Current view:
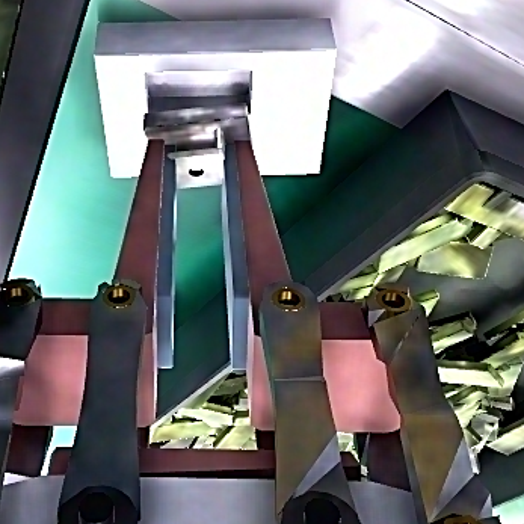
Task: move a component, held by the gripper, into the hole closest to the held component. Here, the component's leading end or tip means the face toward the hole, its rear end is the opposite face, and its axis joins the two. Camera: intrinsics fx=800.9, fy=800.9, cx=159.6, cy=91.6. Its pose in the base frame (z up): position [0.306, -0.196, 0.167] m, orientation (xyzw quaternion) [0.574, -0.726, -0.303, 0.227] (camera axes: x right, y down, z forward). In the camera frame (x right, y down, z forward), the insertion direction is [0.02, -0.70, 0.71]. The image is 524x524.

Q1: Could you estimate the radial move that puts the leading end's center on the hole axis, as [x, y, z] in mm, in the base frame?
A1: [2.1, -0.5, 0.0]

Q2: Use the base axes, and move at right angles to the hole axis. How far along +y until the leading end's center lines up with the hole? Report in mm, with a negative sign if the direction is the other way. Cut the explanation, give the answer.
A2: -0.5

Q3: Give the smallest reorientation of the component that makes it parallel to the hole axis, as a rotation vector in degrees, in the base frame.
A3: [1, 1, 0]

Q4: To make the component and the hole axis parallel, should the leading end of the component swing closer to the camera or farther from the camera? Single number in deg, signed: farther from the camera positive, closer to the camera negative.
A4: +1

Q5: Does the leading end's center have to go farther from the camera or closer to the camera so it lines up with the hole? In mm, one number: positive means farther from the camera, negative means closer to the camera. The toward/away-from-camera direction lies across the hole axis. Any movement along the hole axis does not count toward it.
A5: -2.1

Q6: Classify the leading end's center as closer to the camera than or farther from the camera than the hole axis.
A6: farther

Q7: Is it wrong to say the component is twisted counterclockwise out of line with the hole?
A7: No

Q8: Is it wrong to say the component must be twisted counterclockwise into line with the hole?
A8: Yes

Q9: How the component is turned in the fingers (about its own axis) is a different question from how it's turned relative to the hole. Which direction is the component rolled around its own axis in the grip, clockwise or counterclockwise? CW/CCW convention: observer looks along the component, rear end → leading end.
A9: counterclockwise

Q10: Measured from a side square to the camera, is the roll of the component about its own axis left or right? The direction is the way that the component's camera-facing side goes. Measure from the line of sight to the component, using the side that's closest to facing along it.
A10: left

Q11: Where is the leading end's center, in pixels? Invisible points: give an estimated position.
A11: [198, 127]

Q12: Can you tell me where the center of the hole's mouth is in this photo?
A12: [198, 94]

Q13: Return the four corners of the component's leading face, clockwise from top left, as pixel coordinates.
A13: [143, 113], [246, 102], [252, 141], [154, 151]

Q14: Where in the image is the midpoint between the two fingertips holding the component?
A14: [199, 180]

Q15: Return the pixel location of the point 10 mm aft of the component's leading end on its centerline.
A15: [199, 157]

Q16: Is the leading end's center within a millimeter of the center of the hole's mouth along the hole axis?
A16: no

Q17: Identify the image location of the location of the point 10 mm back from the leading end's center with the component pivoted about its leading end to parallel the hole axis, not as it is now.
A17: [199, 156]

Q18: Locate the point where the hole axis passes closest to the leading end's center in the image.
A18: [199, 122]

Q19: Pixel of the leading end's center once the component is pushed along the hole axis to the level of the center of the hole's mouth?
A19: [198, 100]
